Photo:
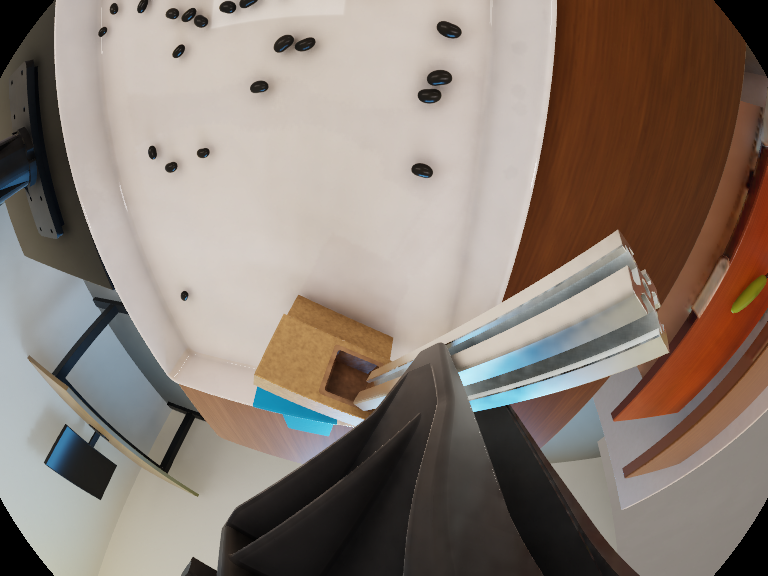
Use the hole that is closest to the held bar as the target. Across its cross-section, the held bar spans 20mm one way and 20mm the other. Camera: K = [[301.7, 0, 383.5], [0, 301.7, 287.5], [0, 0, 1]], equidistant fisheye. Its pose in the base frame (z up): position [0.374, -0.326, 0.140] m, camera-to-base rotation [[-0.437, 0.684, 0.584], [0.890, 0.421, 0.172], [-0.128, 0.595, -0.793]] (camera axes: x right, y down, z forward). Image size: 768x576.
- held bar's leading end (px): (379, 397)
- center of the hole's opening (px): (353, 378)
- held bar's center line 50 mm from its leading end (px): (441, 378)
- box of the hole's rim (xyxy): [324, 349, 379, 407]
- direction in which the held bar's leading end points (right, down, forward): [-0.45, 0.43, 0.78]
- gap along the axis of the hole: 4 mm
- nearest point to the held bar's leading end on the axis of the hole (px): (355, 375)
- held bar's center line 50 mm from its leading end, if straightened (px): (434, 361)
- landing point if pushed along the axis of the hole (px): (376, 399)

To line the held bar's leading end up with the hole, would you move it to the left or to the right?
left

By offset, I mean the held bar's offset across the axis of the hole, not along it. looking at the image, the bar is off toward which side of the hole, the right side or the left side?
the right side

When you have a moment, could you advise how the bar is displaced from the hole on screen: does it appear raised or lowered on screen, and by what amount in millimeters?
Lowered, 10 mm

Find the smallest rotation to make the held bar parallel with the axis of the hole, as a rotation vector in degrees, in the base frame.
[1, -6, 4]

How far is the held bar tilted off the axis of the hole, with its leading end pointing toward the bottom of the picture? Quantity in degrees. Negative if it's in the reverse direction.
-7

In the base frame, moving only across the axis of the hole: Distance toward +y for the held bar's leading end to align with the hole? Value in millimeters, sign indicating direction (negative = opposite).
-14

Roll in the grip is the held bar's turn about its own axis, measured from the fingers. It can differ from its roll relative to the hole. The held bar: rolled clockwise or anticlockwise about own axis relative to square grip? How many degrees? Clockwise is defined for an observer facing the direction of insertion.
clockwise, 1 degree

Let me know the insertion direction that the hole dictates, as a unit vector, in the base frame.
[0.98, 0.00, -0.21]

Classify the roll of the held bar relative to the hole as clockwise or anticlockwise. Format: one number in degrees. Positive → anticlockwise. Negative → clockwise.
-13

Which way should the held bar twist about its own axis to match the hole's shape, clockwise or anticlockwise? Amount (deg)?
anticlockwise, 13 degrees

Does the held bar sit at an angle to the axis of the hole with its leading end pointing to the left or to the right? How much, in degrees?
left, 3 degrees

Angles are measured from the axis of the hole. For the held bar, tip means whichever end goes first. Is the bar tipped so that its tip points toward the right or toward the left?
Its tip points toward the left.
